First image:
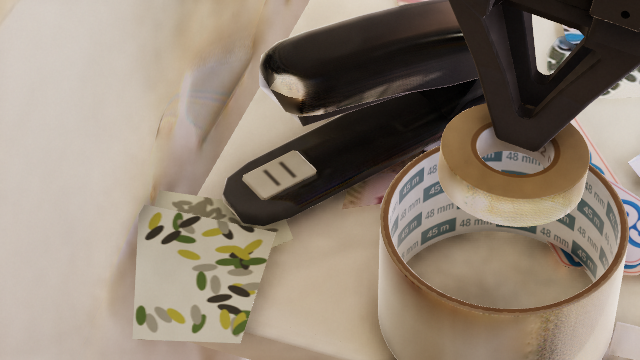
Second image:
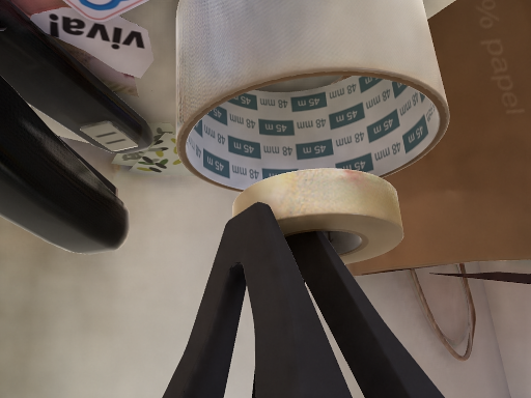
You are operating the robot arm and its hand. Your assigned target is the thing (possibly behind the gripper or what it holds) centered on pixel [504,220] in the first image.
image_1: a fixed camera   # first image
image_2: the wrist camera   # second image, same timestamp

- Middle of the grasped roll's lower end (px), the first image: (510, 177)
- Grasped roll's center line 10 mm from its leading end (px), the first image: (514, 153)
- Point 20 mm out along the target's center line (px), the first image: (508, 177)
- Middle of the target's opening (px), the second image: (310, 150)
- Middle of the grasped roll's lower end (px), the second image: (313, 205)
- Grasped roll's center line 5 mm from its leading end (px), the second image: (315, 221)
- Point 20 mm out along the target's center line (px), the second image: (317, 211)
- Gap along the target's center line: 0.019 m
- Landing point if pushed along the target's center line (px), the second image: (307, 148)
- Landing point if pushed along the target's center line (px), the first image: (506, 216)
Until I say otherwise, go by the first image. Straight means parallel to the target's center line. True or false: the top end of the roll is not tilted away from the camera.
False
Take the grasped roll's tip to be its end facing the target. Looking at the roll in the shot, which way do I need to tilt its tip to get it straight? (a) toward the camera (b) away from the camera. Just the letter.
b
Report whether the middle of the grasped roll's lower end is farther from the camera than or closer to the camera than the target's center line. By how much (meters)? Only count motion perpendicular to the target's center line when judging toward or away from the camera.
Farther, 0.002 m
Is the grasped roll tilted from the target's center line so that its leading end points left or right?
Left
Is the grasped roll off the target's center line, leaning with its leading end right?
No
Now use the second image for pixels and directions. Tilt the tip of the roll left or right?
Left
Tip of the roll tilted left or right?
Right
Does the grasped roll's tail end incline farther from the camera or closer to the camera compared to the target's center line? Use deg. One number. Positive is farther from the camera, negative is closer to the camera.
-4
